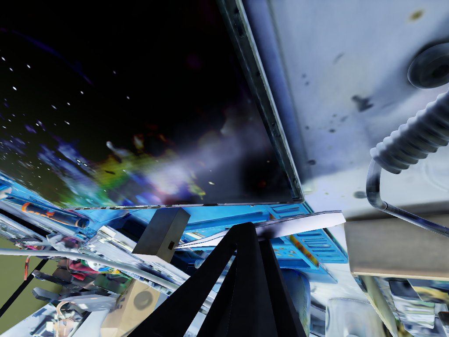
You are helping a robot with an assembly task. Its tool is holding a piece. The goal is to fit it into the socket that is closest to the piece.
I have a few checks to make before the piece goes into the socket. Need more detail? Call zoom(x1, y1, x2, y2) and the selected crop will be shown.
zoom(130, 200, 230, 300)
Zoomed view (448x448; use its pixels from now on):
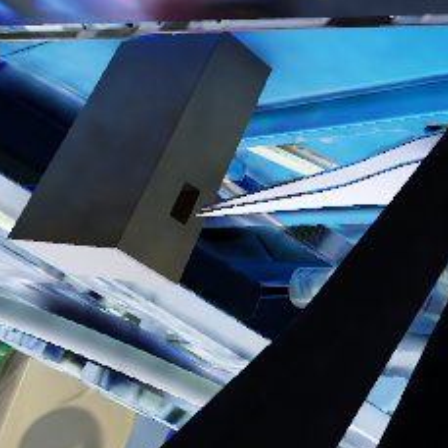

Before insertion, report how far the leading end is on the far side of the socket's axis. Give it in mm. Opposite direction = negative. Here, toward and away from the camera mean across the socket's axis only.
0.8

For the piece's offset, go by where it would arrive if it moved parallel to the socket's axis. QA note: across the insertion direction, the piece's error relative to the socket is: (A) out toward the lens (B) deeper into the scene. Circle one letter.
B

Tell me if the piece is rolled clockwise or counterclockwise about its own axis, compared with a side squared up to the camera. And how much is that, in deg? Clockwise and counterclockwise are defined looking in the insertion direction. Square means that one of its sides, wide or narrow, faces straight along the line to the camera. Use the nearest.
36° counterclockwise

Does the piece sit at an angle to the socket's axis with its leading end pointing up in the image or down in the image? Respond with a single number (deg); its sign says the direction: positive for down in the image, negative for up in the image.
8

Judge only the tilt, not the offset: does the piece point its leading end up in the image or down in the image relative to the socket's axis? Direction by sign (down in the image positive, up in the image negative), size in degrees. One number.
8

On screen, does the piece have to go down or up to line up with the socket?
Up

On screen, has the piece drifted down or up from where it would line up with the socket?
Down

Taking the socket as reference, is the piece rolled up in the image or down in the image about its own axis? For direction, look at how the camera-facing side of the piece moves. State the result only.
up
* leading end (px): (201, 210)
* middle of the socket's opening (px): (185, 203)
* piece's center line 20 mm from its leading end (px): (276, 196)
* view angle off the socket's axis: 39°
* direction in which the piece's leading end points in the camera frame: [-0.77, 0.34, 0.54]
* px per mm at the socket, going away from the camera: 4.4
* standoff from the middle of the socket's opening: 3.6 mm
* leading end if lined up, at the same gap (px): (198, 203)
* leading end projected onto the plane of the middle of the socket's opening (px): (188, 210)
